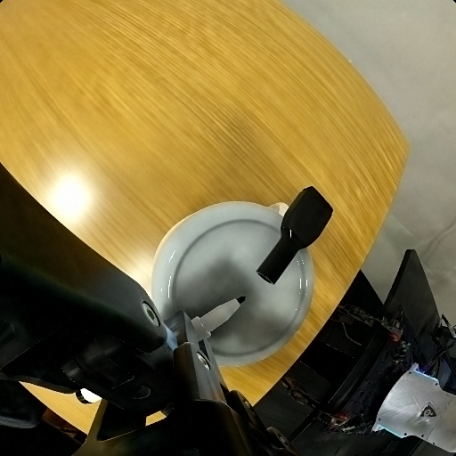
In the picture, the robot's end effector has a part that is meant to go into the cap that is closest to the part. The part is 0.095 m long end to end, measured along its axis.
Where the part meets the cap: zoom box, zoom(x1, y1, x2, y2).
zoom(190, 260, 300, 370)
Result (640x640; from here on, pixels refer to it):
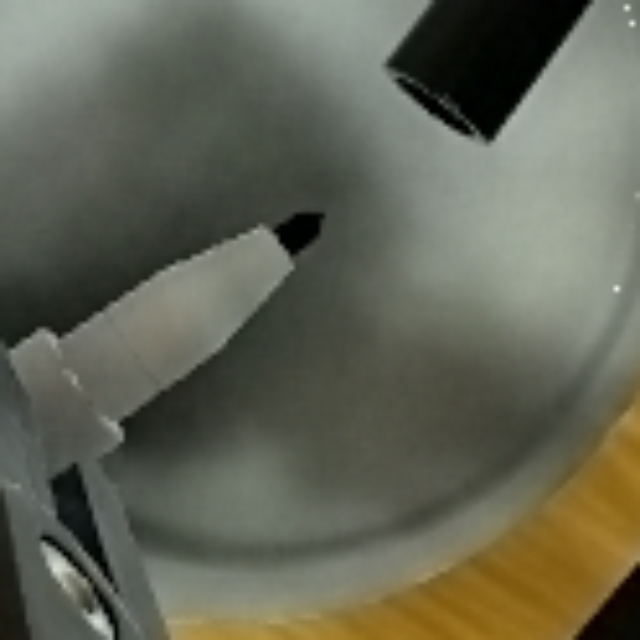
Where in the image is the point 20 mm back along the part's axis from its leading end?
x=96, y=375
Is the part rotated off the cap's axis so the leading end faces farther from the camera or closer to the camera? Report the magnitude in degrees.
farther, 5°
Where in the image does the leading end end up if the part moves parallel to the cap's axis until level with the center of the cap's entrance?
x=416, y=93
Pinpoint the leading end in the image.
x=324, y=212
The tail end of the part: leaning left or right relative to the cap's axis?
left
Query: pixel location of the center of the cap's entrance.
x=434, y=106
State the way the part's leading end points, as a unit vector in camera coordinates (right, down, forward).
[0.81, -0.54, 0.23]
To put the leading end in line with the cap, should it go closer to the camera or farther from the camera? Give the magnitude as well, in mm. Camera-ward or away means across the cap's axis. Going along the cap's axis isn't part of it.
Hard to tell from this view: somewhere between 10.0 mm closer and 2.0 mm farther. I'd look again from closer, or from another side.
